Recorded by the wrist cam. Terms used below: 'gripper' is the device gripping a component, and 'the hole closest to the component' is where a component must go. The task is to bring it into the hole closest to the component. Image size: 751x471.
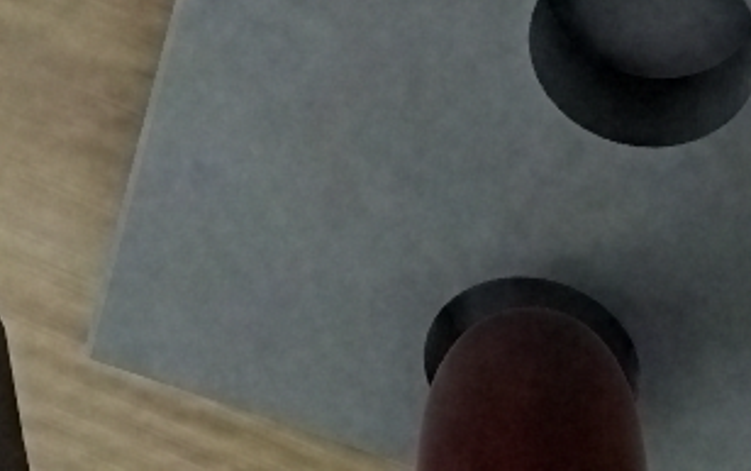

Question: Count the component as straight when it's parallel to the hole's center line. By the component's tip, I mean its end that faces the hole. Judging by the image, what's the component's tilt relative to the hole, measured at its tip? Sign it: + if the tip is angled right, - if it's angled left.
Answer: -5°
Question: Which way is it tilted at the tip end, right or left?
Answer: left
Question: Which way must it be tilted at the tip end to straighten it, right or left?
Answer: right
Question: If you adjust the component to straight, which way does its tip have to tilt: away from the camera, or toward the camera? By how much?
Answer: Toward the camera, 18 degrees
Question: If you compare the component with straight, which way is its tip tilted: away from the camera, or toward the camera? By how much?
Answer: Away from the camera, 18 degrees
